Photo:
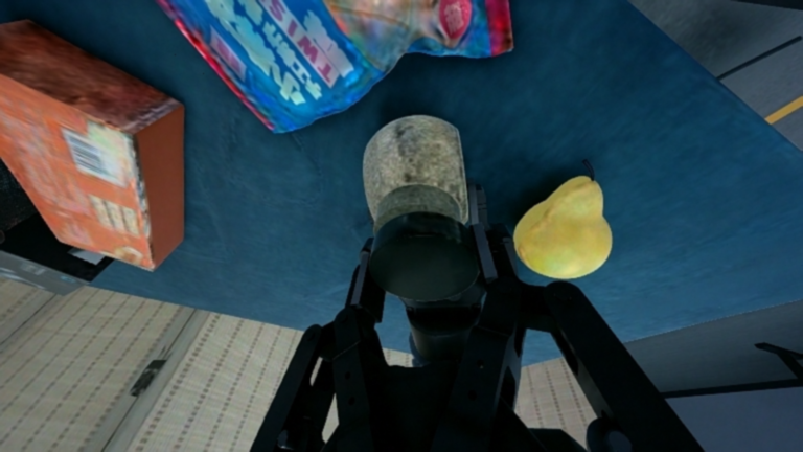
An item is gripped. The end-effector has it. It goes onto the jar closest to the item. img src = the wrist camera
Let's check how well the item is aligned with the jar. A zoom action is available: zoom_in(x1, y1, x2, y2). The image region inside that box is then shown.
zoom_in(310, 130, 520, 340)
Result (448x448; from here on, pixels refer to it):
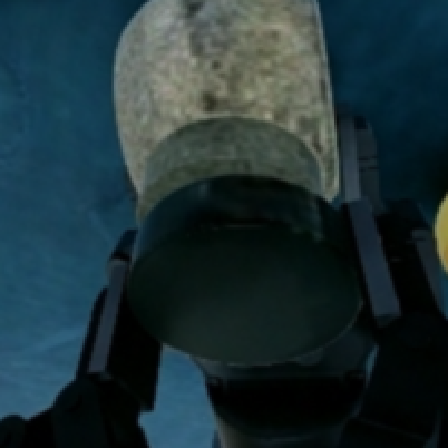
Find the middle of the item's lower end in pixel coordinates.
(242, 254)
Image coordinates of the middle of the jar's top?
(229, 227)
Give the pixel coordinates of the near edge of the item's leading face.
(245, 170)
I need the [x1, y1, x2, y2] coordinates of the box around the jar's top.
[136, 157, 325, 280]
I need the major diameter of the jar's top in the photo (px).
191
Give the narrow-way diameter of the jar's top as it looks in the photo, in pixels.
123
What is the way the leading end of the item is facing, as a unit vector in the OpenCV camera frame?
[0.07, -0.68, 0.73]
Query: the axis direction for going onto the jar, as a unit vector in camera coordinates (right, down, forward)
[0.07, -0.74, 0.67]
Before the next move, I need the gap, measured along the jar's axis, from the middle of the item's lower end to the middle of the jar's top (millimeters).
7.4
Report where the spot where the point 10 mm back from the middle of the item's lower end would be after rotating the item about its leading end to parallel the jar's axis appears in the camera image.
(241, 284)
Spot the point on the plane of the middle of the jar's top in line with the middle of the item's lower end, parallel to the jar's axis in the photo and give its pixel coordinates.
(242, 234)
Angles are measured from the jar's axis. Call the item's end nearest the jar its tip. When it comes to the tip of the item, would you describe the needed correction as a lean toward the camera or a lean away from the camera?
Toward
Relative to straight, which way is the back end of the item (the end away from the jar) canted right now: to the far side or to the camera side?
Camera side
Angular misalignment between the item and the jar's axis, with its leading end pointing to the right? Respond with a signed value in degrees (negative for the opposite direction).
-1
